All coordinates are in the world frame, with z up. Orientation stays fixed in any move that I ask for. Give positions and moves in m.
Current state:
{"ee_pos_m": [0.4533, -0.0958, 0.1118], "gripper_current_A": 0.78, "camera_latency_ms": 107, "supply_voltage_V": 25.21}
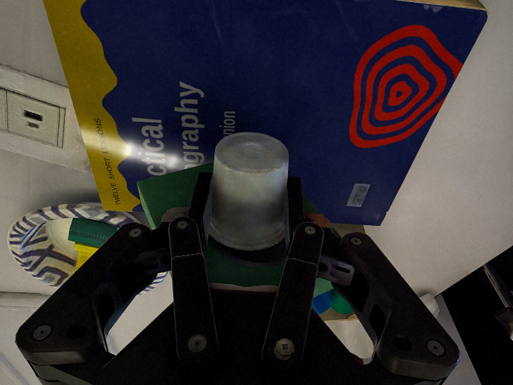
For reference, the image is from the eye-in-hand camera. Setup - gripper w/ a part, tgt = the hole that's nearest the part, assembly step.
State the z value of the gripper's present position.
0.1118
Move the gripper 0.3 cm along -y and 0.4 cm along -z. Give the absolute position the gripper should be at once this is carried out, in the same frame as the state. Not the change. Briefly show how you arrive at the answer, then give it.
Now at [0.4533, -0.0958, 0.1118]
Move by [0.0000, -0.0030, -0.0040]
x: 0.4533 + 0.0000 = 0.4533
y: -0.0958 - 0.0030 = -0.0988
z: 0.1118 - 0.0040 = 0.1078
Answer: [0.4533, -0.0988, 0.1078]
